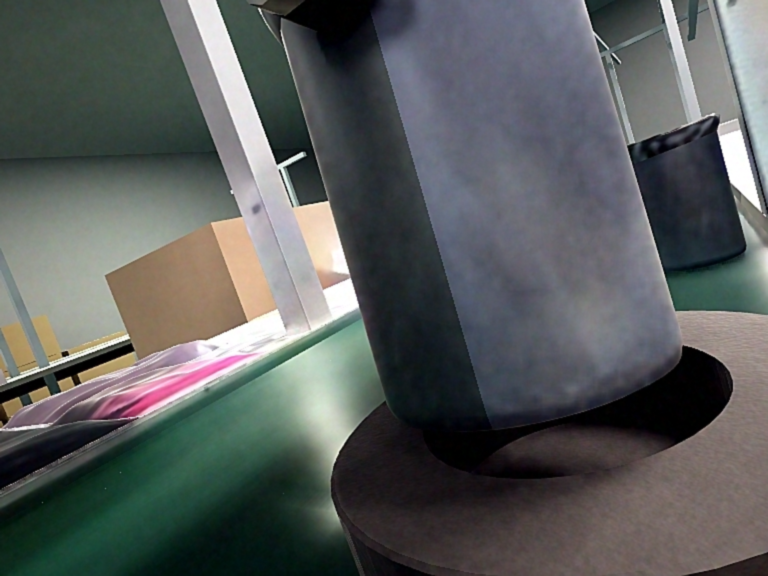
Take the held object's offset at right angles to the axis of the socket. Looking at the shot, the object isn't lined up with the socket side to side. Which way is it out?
Left

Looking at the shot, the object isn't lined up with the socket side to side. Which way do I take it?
Right

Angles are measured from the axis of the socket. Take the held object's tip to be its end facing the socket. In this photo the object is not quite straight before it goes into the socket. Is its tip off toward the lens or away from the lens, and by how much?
Toward the lens, 6.7°

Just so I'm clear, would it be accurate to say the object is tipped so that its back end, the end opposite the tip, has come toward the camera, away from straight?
No

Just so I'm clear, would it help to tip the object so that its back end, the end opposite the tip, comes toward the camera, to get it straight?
Yes

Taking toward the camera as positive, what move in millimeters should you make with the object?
-4 mm
